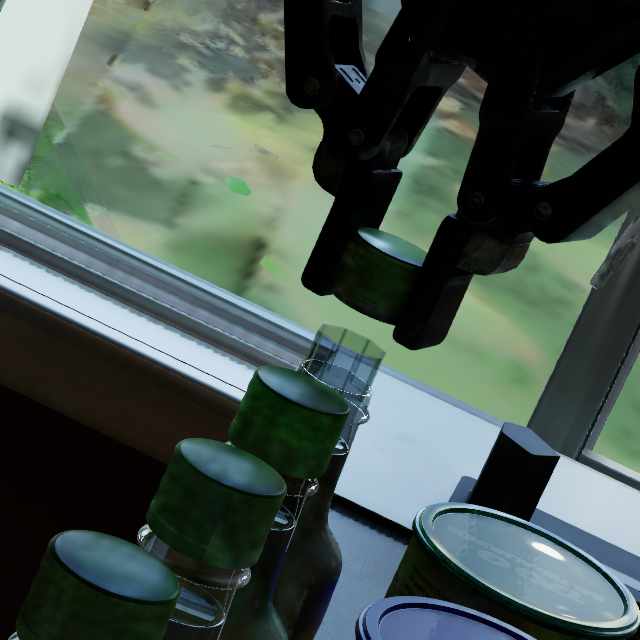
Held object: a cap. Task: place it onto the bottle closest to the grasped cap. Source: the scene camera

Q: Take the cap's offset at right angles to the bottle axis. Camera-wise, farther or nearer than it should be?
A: Farther
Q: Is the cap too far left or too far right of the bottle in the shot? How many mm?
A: Right, 0.9 mm
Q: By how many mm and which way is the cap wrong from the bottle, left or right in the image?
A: 0.9 mm right
